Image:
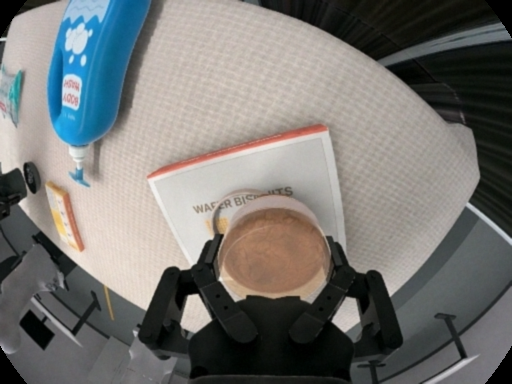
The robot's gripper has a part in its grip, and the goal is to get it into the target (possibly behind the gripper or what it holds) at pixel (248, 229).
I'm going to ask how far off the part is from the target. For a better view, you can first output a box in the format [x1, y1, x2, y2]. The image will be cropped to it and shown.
[180, 110, 410, 340]
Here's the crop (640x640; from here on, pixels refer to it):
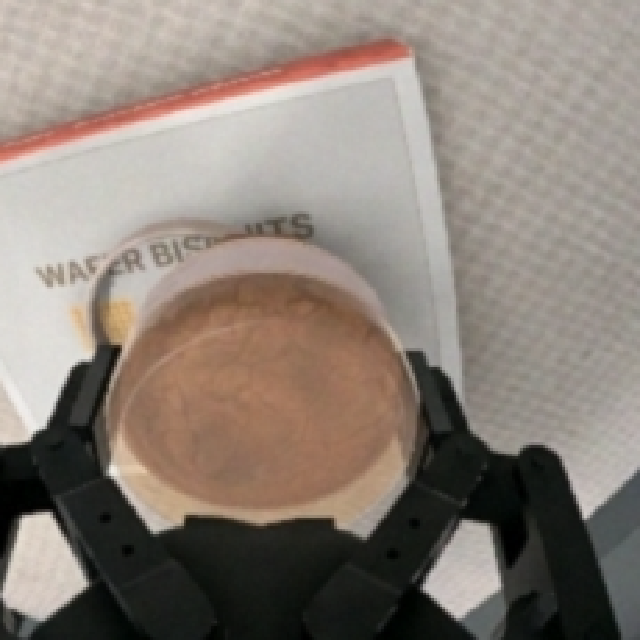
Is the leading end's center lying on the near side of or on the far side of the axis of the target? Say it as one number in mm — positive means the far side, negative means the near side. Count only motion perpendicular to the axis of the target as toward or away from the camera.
-10
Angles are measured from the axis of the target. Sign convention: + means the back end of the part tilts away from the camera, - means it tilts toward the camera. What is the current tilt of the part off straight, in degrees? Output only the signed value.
-6.7
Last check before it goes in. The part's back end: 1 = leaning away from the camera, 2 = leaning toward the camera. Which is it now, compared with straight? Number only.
2
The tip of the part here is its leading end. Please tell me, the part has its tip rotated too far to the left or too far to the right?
Too far to the left.
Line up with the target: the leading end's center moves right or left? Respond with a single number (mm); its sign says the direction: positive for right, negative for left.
-25
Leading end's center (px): (260, 334)
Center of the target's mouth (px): (190, 331)
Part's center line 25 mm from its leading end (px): (261, 372)
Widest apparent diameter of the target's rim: 208 px
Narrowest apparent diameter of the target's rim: 168 px
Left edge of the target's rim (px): (89, 311)
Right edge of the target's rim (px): (294, 348)
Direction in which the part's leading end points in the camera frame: [0.07, -0.31, 0.95]
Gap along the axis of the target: 9 mm
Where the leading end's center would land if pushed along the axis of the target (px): (261, 320)
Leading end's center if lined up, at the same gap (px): (187, 345)
